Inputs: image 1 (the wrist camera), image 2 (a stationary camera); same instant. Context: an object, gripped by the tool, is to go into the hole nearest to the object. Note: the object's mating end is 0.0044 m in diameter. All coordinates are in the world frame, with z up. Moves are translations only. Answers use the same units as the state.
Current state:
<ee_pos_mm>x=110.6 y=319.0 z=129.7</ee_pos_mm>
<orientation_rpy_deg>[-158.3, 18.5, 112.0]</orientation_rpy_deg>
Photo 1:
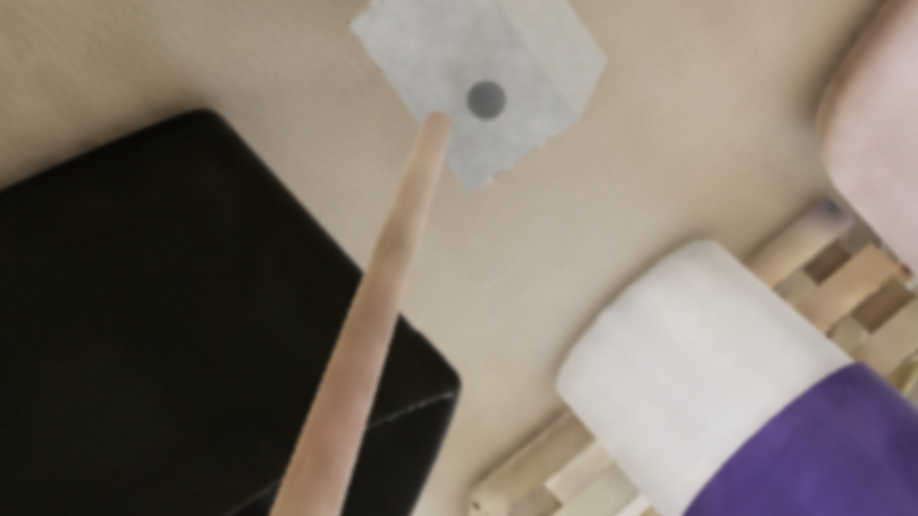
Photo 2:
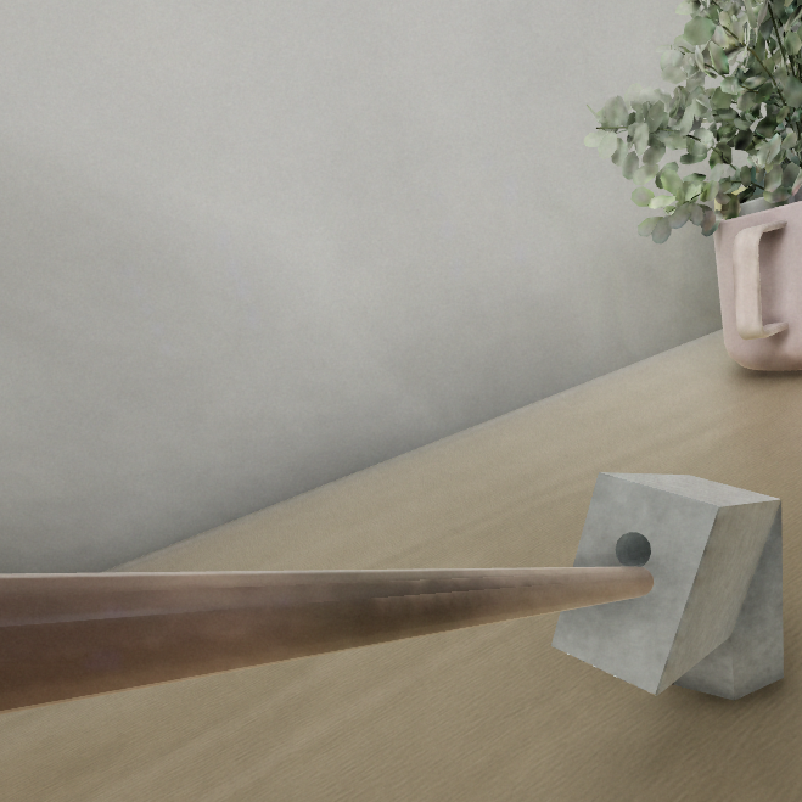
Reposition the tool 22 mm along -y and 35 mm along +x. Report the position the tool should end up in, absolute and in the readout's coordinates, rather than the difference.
x=145.6 y=297.0 z=129.7
